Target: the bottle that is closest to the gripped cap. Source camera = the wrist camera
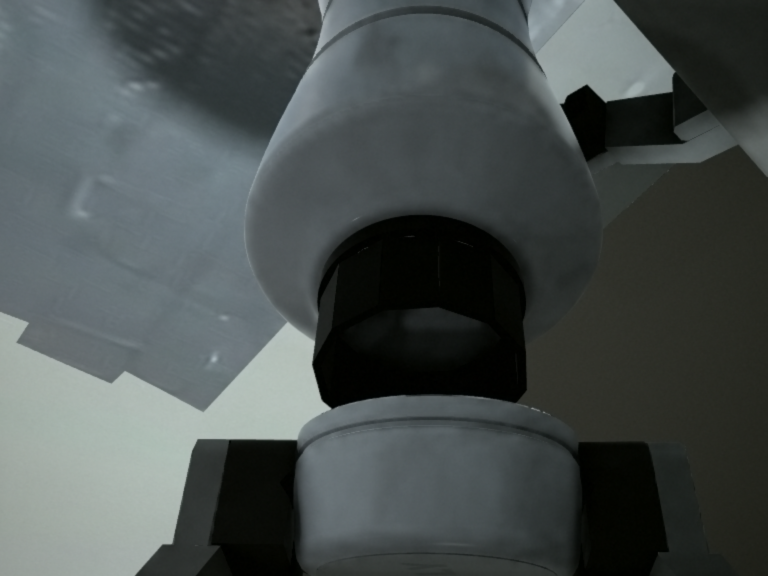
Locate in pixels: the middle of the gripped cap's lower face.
(436, 443)
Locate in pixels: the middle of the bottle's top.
(420, 377)
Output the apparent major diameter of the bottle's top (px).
212
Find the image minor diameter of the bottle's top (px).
139
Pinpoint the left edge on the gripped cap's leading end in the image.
(298, 440)
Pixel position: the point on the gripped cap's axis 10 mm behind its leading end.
(436, 512)
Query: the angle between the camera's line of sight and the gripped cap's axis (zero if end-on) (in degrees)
72
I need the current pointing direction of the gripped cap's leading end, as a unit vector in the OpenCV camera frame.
[0.03, -0.88, 0.47]
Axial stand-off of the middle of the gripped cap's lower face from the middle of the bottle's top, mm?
14.9 mm
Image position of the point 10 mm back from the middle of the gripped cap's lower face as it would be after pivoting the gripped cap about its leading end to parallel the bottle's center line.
(437, 502)
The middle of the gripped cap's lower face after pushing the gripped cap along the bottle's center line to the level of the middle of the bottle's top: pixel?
(436, 365)
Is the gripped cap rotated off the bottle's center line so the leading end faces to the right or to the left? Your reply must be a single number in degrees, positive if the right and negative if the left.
0
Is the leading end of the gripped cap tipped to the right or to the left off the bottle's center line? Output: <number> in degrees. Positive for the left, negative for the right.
0
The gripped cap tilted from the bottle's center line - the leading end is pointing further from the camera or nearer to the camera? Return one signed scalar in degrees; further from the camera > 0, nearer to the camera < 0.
-19
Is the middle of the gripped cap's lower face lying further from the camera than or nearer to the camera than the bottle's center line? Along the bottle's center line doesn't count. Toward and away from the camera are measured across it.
Nearer
